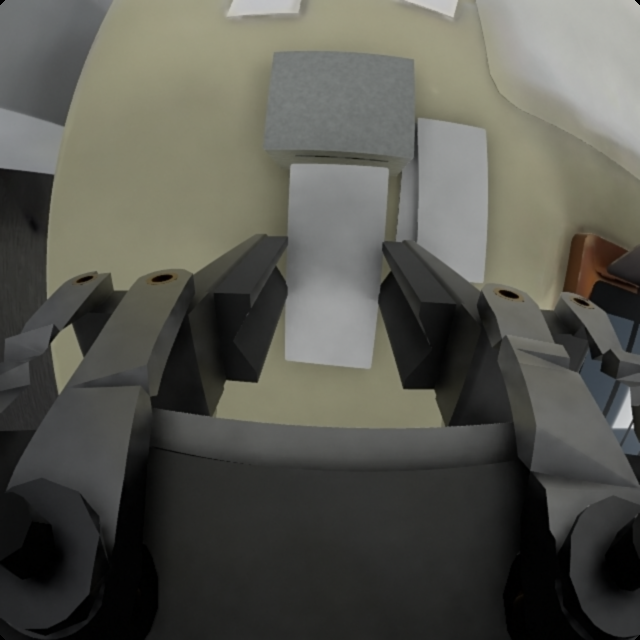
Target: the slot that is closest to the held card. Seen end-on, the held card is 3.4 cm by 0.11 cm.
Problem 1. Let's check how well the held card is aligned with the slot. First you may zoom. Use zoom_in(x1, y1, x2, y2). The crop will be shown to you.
zoom_in(120, 40, 480, 400)
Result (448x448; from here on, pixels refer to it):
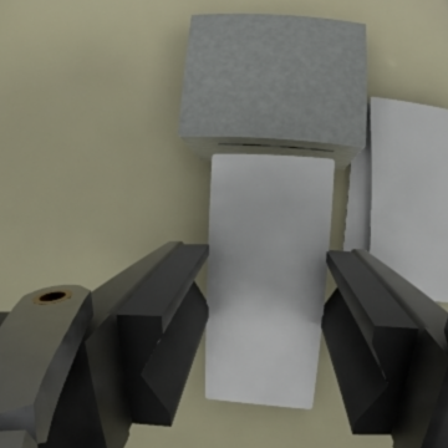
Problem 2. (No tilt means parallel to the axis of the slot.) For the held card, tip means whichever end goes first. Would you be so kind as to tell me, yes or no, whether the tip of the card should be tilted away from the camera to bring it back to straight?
Yes
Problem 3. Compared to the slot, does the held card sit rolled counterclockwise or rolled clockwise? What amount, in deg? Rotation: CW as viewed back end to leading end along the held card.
counterclockwise, 4 degrees
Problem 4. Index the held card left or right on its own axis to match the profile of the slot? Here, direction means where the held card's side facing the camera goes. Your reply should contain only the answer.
right
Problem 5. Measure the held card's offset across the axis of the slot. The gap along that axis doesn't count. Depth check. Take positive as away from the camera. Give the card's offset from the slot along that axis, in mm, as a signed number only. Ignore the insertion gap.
-7.3
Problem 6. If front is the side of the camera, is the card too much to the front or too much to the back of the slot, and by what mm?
Too much to the front, 7.3 mm.
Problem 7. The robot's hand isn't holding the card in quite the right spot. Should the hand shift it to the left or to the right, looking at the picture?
It should shift it to the right.
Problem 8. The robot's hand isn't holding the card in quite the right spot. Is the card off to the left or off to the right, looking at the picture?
It's off to the left.
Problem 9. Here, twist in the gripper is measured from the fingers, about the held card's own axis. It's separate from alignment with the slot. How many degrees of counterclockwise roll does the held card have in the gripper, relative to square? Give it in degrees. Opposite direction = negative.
+6
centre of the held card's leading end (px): (272, 155)
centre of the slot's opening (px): (276, 146)
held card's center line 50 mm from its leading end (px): (263, 328)
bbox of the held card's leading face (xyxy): [212, 153, 334, 159]
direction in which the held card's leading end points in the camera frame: [0.05, -0.95, -0.31]
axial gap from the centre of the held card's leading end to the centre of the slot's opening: 4.8 mm
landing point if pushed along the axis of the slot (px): (273, 139)
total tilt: 3 degrees
